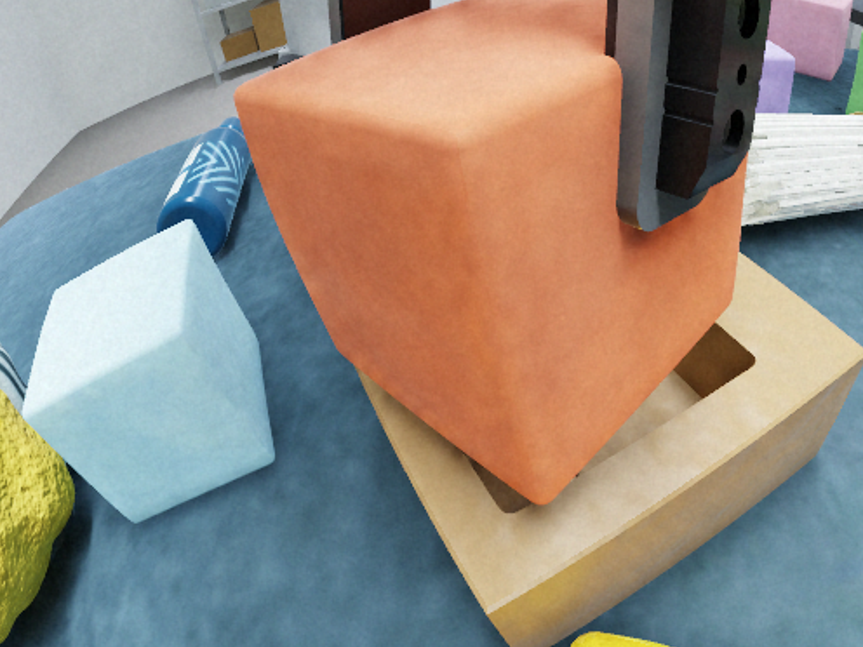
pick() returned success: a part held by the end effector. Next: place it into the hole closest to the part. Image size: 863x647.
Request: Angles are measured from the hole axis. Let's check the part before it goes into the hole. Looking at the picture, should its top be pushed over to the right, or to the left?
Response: Right
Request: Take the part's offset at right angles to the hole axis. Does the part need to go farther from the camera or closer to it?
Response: Farther from the camera, by 7 mm.
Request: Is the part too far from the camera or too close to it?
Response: Too close to the camera, by 7 mm.
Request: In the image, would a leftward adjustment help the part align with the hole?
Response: No
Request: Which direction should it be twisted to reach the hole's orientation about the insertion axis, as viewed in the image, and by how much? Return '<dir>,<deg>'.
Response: clockwise,17
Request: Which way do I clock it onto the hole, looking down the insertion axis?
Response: Clockwise
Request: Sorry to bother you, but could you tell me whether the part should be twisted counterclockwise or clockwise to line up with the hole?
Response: Clockwise
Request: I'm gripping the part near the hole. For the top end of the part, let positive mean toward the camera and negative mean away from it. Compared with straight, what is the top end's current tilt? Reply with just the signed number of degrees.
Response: -3
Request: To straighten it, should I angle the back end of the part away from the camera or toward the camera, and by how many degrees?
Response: Toward the camera, 3 degrees
